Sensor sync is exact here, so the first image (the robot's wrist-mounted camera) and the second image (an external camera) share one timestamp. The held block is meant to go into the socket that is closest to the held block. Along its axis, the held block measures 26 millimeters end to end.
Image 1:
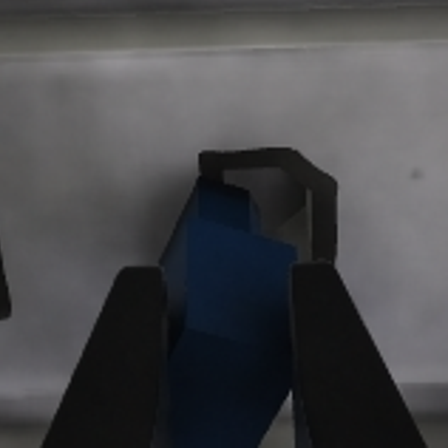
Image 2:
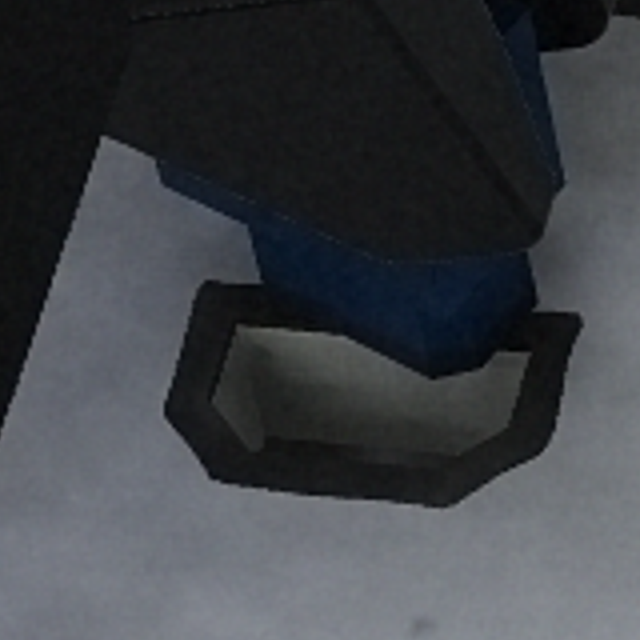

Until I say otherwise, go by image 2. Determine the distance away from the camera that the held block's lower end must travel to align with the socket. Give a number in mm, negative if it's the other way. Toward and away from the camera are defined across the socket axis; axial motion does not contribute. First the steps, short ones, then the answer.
Image 2: leading end at [388, 293], socket at [362, 393]
Image 1: leading end at [206, 239], socket at [268, 232]
Let g be the gap along the axis, d the offset away from image 2's camera, and s the offset to the right in image 2
s ≈ 2.9 mm
In image 2 it looks 5.4 mm out along the axis: 0.65 g + 0.76 d = 5.4
In image 1 it looks -7.1 mm across the axis (right is positive): -0.92 d - 0.39 s = -7.1
Solving: g = 0.7 mm, d = 6.5 mm
So: -6.5
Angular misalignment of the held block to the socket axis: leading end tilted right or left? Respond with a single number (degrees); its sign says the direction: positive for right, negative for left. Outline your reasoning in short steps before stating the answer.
Leading end at [388, 293]
10 mm back along its center line: [363, 185]
If it were straight, that would be at [363, 184]
The difference has a component of 0.1 px left
At about 17.14 px/mm, that's 0.1 / 17.14 = 0.0 mm
Its back end leans asin(0.0 / 10) = 0° that way
So: 0
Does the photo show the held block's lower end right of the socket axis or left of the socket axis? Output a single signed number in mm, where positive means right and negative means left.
2.9
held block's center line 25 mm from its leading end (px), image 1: [206, 411]
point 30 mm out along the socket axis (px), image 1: [280, 445]
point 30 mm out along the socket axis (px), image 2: [282, 58]
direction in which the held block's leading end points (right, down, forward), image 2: [0.11, 0.65, 0.75]
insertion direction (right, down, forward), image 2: [0.11, 0.66, 0.75]
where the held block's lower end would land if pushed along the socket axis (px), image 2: [390, 301]
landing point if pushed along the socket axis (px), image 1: [206, 235]
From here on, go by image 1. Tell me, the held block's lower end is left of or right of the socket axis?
left
